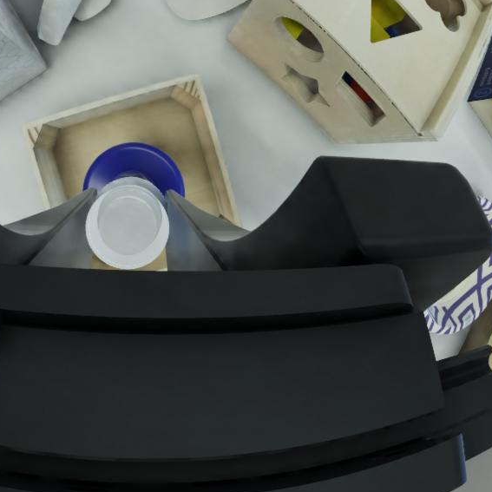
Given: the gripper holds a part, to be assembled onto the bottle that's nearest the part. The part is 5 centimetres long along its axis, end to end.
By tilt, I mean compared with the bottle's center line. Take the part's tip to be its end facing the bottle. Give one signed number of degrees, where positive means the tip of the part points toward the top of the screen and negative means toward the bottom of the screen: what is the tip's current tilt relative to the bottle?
-4.2
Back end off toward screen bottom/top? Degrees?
Toward screen top, 4.2°
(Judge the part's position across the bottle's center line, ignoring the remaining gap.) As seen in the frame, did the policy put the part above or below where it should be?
Below
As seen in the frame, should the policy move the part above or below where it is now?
Above
